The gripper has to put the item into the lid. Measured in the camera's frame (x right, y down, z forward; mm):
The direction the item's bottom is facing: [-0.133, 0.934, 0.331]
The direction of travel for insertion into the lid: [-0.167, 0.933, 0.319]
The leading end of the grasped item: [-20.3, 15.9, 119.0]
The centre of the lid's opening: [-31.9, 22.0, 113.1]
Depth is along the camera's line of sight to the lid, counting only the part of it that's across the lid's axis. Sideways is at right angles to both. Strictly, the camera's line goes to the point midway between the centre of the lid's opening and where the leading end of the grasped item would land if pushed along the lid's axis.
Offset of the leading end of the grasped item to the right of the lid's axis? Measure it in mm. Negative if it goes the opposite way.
11.8
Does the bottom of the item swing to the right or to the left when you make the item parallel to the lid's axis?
Left
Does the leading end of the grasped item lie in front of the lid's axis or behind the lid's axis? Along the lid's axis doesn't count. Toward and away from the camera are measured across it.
Behind
